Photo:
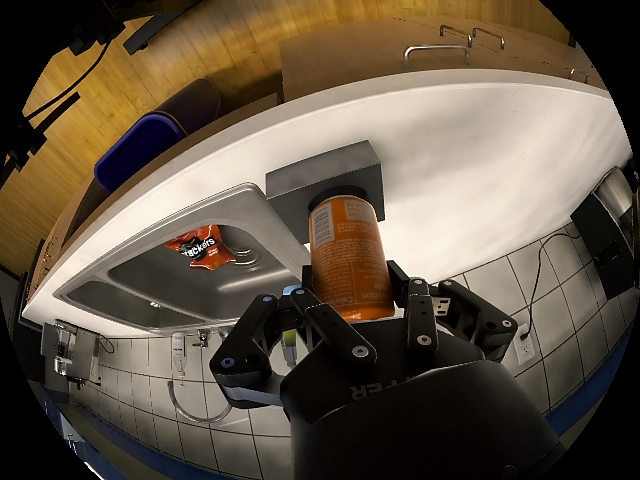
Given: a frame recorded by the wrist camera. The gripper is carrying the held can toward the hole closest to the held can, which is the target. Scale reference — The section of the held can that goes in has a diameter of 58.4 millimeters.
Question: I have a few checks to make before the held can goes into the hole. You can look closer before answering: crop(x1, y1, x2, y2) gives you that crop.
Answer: crop(230, 130, 420, 320)
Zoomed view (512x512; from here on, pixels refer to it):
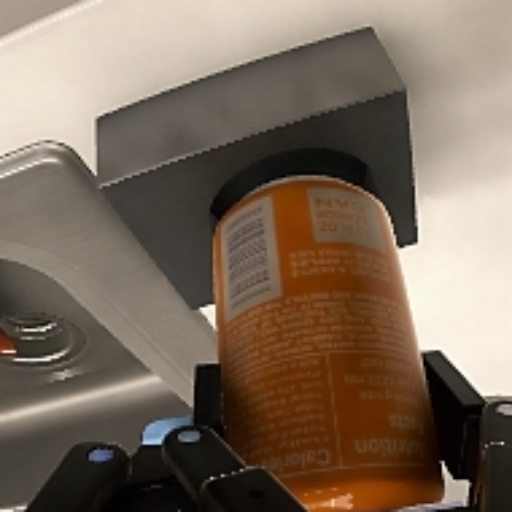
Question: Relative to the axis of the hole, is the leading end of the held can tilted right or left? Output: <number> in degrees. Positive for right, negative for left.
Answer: 6
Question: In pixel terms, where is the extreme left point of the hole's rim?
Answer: (211, 235)
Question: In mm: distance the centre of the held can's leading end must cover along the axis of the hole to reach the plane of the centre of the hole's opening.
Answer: 5 mm
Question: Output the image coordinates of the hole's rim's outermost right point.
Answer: (379, 187)
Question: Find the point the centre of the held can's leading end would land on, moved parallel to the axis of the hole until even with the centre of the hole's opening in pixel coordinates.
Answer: (296, 210)
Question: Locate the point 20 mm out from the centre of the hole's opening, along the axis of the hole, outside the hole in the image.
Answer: (308, 258)
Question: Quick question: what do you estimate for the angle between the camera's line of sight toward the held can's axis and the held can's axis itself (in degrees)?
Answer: 53°
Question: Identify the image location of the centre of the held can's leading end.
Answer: (300, 222)
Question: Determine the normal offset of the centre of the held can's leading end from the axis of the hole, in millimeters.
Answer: 1 mm
